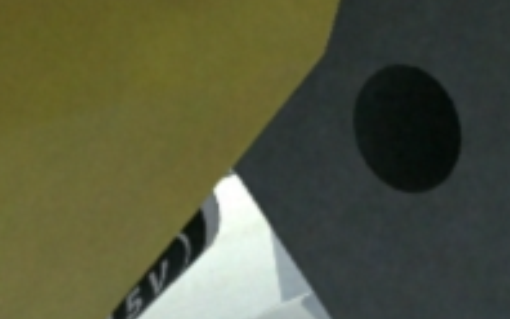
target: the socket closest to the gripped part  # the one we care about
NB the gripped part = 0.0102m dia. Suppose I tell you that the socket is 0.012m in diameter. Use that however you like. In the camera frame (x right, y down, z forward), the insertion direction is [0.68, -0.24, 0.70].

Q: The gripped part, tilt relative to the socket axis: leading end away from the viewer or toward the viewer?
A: away
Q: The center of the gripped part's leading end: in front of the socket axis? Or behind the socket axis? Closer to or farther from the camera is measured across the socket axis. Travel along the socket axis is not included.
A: behind
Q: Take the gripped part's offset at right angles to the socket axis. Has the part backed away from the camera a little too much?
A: Yes
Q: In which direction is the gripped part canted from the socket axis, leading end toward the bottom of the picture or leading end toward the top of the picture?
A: up
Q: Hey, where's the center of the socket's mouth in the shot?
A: [405, 129]
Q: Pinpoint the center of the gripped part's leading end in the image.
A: [169, 197]
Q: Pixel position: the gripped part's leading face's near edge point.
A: [215, 180]
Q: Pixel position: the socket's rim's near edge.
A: [457, 112]
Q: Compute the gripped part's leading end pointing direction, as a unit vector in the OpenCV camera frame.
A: [0.50, -0.48, 0.72]
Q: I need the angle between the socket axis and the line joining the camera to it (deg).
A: 38°
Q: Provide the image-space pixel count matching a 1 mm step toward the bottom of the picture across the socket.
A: 11.0
